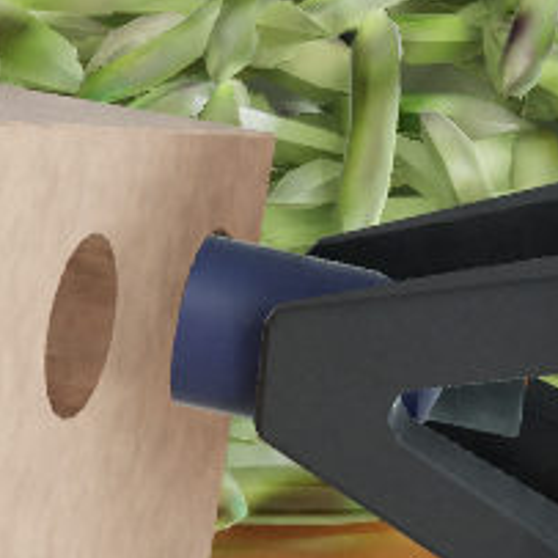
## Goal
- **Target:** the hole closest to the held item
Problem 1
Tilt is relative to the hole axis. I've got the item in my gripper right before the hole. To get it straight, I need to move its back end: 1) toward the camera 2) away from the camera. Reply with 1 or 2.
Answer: 1
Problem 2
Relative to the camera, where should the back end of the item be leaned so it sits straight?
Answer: Toward the camera
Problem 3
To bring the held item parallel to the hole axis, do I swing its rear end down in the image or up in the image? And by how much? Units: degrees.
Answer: up, 1.4°
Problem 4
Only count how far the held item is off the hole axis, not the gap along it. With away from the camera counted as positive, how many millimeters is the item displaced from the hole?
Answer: 1.4 mm
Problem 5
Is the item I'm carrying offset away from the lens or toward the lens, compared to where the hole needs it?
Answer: It's offset away from the lens.
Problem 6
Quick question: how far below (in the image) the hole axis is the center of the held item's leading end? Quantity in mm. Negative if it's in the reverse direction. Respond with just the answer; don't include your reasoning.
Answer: -2.9
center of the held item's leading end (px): (193, 319)
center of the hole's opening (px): (81, 326)
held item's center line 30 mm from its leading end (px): (469, 378)
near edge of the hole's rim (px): (48, 320)
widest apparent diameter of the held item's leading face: 173 px
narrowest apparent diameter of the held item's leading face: 30 px
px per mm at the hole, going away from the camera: 3.2
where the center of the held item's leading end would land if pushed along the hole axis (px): (91, 300)
